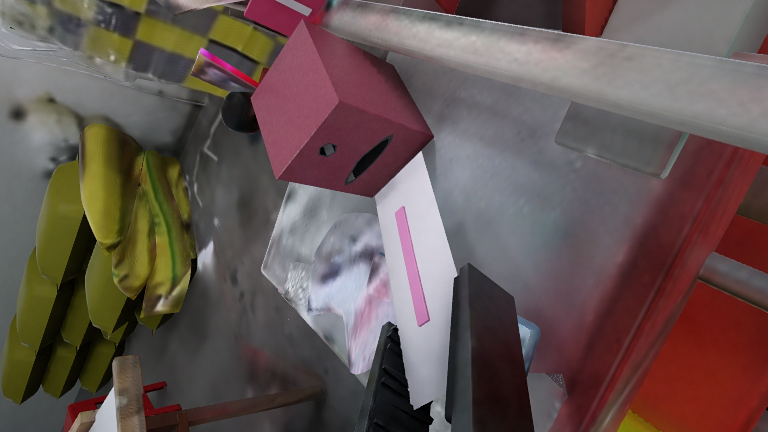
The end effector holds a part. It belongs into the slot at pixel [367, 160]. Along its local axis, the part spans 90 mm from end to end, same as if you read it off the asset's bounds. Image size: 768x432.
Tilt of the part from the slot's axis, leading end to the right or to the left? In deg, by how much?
right, 10 deg
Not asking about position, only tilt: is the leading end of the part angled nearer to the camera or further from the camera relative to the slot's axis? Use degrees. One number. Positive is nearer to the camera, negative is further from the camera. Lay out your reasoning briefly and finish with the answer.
If it were straight, the part would be seen about 58° from end-on
It's seen about 45° from end-on
Its rear end leans 58 - 45 = 13° nearer to the camera, so its leading end points further from the camera
Final answer: -13
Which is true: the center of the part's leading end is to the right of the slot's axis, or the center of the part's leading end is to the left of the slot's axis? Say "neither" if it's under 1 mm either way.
right
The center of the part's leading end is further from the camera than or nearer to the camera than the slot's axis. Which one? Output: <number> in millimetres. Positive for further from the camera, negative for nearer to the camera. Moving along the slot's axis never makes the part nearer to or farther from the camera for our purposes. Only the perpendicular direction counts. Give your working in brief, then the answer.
Leading end at [397, 174], slot at [367, 160]
Gap along the axis ≈ 19.0 mm
Pushed straight in, it lands at [380, 141]
Its miss has a component of 11.8 px nearer to the camera
Scale that way ≈ 1.35 px/mm
Offset = 11.8 / 1.35 = 8.7 mm
Final answer: -8.7
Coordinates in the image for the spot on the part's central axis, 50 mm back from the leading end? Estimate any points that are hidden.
[419, 275]
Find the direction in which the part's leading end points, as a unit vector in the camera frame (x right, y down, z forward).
[-0.14, -0.75, 0.65]
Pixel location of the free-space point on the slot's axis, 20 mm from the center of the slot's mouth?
[382, 195]
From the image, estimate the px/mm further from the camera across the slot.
1.3
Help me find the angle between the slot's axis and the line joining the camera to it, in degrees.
54 deg
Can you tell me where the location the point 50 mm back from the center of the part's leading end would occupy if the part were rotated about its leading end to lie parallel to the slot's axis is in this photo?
[448, 280]
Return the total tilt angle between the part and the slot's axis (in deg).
16 deg
